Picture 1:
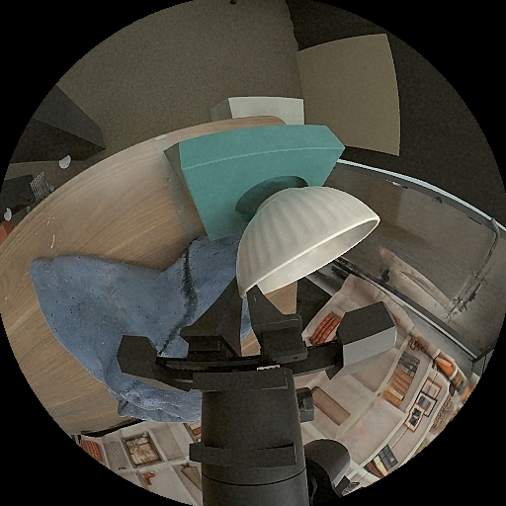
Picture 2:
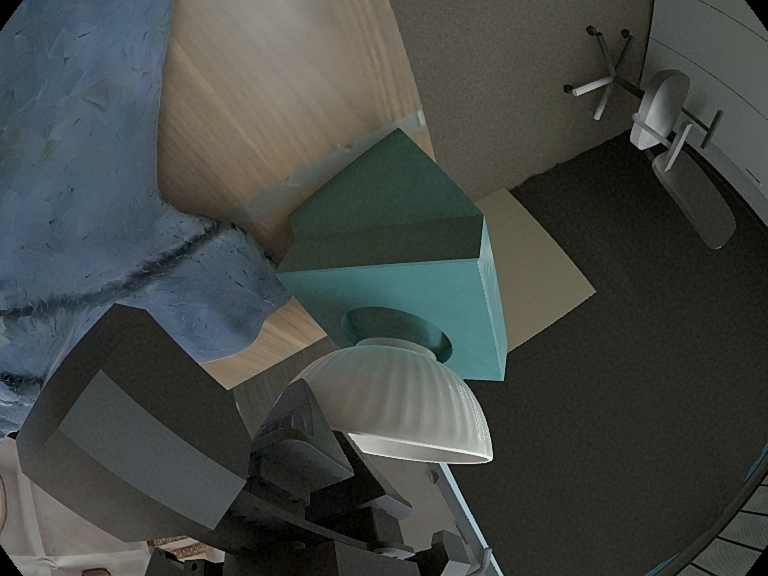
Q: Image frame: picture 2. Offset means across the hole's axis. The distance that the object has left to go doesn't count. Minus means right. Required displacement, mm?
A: 2.9 mm

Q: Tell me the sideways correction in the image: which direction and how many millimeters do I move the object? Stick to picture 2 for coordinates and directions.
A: Left, 2.9 mm

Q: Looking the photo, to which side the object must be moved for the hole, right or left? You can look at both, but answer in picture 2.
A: Left

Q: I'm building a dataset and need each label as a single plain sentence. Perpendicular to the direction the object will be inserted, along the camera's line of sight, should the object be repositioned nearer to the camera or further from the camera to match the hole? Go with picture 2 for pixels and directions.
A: It should be repositioned nearer to the camera.

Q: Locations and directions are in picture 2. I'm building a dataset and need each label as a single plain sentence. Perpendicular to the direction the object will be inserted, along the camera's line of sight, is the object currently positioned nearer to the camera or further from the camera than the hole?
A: It is positioned further from the camera.

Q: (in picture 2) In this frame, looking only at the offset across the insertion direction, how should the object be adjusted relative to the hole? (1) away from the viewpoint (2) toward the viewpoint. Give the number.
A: 2

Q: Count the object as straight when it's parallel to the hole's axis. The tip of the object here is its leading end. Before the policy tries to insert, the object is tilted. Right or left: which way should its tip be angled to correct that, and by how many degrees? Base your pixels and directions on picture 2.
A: Right, 6 degrees

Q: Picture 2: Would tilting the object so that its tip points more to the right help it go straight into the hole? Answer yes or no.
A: yes

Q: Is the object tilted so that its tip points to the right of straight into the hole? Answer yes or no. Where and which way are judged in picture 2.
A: no

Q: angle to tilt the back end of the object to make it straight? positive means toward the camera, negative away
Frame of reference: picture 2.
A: +3°

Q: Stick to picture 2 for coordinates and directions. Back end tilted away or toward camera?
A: away

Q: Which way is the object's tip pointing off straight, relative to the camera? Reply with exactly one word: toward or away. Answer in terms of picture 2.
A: toward
